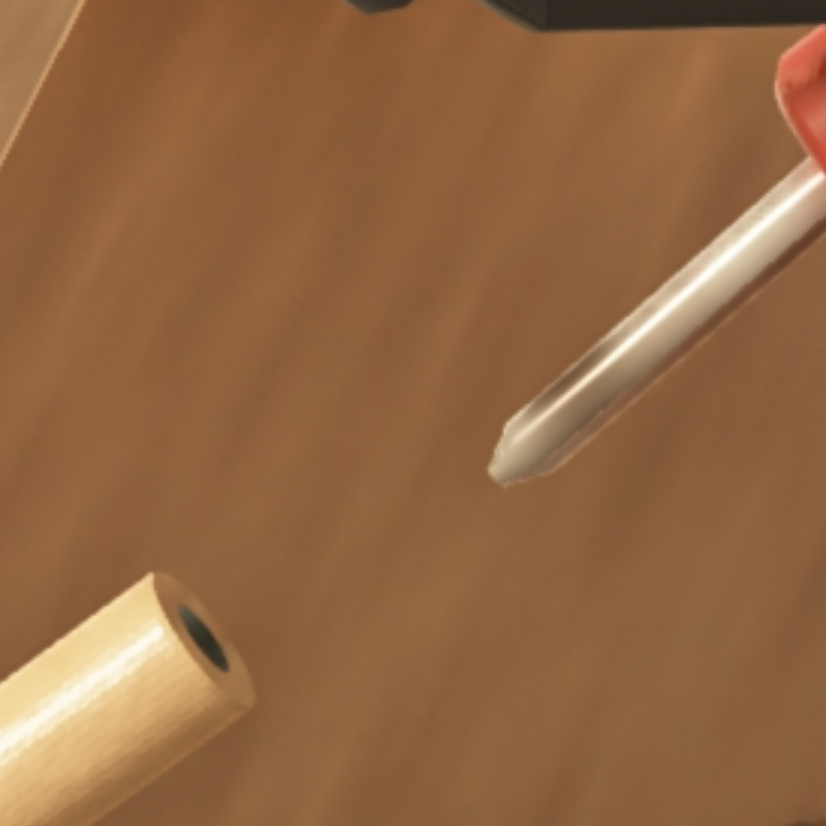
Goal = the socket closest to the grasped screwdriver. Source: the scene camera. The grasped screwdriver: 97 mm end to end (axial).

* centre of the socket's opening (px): [204, 638]
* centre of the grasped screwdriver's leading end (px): [494, 477]
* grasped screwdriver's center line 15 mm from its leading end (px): [648, 351]
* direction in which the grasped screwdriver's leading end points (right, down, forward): [-0.72, 0.62, 0.33]
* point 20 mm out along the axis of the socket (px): [417, 483]
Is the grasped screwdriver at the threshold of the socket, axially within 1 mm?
no
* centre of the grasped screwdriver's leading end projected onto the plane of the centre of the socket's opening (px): [240, 662]
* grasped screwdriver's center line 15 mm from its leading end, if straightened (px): [656, 359]
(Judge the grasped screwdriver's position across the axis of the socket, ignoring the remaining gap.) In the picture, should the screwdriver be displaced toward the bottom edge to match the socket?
No
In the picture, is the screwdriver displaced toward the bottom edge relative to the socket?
Yes
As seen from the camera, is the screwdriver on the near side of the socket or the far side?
far
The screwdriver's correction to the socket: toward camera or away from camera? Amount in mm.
Toward camera, 4.8 mm.
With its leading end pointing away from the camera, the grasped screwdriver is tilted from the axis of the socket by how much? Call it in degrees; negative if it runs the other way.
2.1
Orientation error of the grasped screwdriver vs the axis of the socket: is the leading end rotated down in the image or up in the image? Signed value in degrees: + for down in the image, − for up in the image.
3.4
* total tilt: 4.0°
